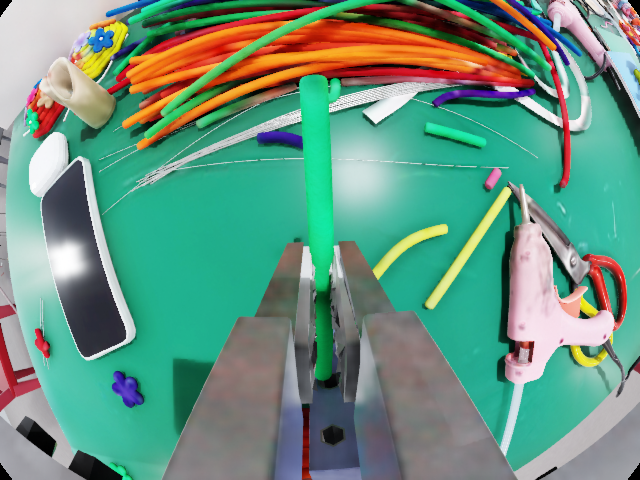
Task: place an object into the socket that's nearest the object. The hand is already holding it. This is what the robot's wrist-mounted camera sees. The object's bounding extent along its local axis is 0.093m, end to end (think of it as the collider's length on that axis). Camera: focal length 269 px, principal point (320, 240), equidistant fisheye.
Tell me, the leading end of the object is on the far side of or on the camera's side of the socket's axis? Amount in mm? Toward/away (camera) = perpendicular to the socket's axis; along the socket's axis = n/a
Far side, 0.6 mm
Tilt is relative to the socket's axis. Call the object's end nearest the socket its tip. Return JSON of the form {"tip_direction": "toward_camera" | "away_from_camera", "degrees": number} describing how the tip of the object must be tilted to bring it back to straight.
{"tip_direction": "toward_camera", "degrees": 5}
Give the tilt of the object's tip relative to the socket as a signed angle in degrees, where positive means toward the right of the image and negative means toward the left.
-4°
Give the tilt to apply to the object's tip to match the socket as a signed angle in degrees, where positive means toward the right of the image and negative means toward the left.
+4°
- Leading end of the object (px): (323, 375)
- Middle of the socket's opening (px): (329, 380)
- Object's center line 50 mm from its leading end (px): (319, 252)
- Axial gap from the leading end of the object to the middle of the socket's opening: 2.6 mm
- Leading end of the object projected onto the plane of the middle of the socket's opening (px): (323, 380)
